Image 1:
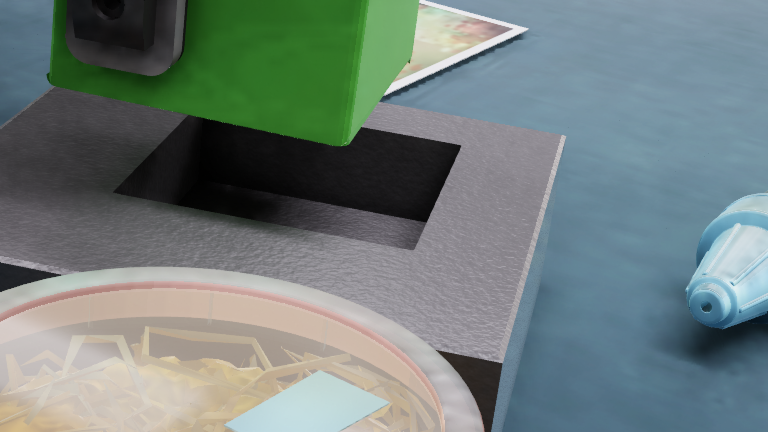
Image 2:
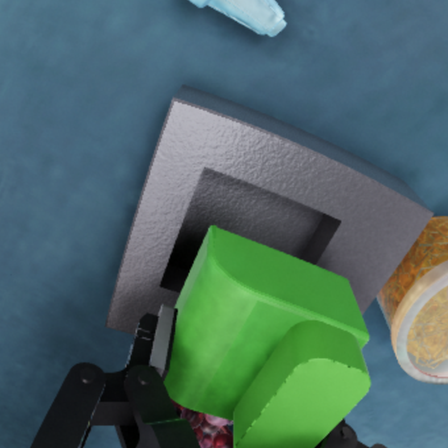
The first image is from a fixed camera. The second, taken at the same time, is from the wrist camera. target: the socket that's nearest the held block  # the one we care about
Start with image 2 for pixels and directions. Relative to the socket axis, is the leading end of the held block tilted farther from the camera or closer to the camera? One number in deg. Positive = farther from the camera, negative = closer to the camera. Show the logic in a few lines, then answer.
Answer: If it were straight, the held block would be seen about 38° from end-on
It's seen about 37° from end-on
Its tail end leans 38 - 37 = 1° closer to the camera, so its leading end points farther from the camera
=> 1

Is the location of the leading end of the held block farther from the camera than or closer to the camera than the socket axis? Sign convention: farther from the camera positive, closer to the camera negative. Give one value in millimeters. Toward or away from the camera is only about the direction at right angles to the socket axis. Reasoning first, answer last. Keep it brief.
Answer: Image 2: leading end at (251, 309), socket at (246, 253)
Image 1: leading end at (241, 73), socket at (299, 167)
Let g be the gap along the axis, d the offset away from image 2's camera, and s the offset to the right in image 2
s ≈ 0.2 mm
In image 2 it looks 24.4 mm out along the axis: 0.51 g + 0.86 d = 24.4
In image 1 it looks 18.9 mm out along the axis: 0.93 g - 0.1 d - 0.36 s = 18.9
Solving: g = 22.0 mm, d = 15.3 mm
=> 15.3

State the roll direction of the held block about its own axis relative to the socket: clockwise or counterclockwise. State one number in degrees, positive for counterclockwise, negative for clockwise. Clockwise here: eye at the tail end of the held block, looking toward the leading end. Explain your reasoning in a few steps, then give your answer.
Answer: Across its leading end, its midline runs from (183, 286) to (313, 331)
Matched to the socket, that would run from (182, 287) to (314, 330)
So it's rolled about 1° clockwise
=> -1

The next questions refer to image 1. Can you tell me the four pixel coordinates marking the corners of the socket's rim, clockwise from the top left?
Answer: (204, 98), (461, 145), (413, 250), (112, 192)

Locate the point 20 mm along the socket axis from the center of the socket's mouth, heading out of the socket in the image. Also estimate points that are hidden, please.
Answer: (308, 83)

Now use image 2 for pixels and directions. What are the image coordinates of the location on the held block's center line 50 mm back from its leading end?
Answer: (256, 396)

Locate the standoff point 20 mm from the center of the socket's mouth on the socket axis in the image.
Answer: (248, 278)

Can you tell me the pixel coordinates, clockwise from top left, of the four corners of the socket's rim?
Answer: (203, 166), (342, 221), (279, 324), (159, 286)

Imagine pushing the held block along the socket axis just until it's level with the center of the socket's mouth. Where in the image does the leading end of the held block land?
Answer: (249, 281)

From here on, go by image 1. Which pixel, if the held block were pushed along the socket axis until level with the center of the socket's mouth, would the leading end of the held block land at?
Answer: (232, 167)

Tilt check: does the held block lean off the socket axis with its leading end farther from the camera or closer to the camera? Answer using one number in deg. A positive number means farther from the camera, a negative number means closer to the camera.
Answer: -1
